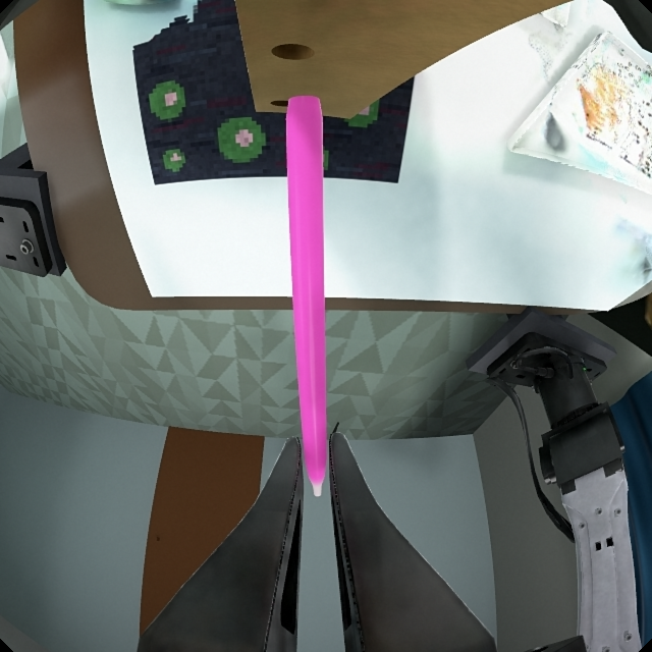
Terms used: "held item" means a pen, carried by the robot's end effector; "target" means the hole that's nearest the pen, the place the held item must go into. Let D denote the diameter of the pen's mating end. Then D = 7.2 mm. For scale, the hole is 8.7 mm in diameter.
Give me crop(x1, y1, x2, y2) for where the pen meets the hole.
crop(160, 0, 400, 240)
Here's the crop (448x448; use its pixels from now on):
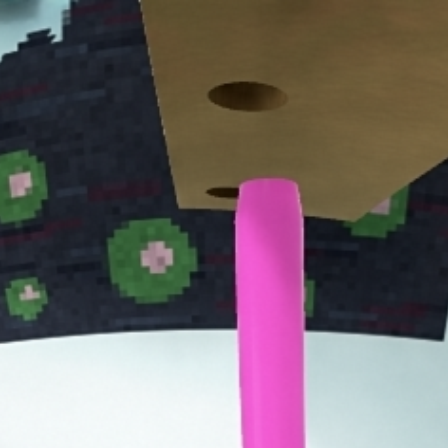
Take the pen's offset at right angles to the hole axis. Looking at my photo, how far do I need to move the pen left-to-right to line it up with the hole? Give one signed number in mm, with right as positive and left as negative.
-3.1 mm
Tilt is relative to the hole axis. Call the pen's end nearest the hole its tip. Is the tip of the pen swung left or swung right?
It's swung left.
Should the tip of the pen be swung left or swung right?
It should be swung right.
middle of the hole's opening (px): [248, 97]
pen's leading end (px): [268, 185]
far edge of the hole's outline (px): [247, 111]
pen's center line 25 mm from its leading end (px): [272, 404]
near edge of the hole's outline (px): [248, 81]
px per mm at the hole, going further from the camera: 3.4
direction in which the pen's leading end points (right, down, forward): [-0.01, -0.89, -0.46]
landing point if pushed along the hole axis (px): [277, 98]
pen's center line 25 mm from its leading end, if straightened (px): [252, 404]
